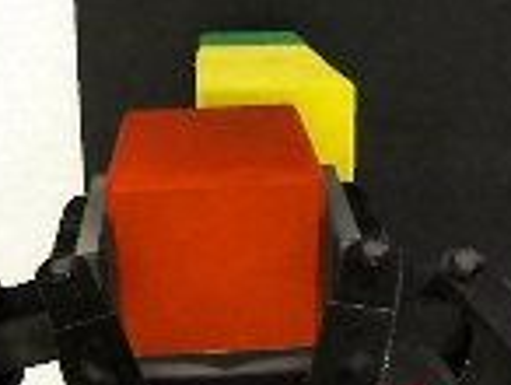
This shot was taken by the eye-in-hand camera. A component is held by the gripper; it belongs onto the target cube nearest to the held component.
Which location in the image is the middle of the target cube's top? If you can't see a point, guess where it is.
[278, 162]
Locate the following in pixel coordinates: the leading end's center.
[213, 183]
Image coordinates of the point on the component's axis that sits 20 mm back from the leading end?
[215, 215]
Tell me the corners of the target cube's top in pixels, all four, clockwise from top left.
[198, 88], [354, 84], [351, 229], [203, 236]
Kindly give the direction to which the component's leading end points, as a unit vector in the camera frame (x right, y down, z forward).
[-0.04, -0.36, 0.93]
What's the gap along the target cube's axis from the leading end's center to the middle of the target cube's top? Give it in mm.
Unclear from this far: probably 0 to 15 mm. A closer look would settle it.
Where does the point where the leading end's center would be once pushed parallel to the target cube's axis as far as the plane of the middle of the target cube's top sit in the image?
[213, 172]
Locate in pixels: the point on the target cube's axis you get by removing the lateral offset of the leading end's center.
[282, 172]
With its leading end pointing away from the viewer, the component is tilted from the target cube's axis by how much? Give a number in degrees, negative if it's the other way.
-8
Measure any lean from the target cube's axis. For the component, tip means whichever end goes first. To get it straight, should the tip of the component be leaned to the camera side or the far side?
Lean it 8° to the far side.
